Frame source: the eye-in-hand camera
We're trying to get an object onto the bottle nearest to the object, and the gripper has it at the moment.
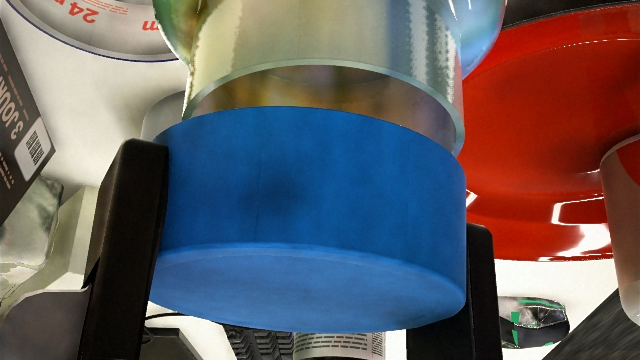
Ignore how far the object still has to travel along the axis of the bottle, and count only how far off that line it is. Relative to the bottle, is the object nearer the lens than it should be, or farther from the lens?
Farther

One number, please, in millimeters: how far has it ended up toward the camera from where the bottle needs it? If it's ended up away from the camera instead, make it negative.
-4.1 mm

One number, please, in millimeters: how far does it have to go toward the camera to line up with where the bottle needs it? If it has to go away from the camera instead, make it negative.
+4.1 mm

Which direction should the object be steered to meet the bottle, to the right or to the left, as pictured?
It should be steered to the right.

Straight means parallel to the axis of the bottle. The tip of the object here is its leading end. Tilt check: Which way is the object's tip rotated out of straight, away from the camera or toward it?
The tip is rotated 3° toward the camera.

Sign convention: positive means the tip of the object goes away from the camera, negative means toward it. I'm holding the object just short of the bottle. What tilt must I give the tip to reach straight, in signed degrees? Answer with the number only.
3

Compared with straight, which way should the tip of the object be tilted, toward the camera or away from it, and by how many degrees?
Away from the camera, 3°
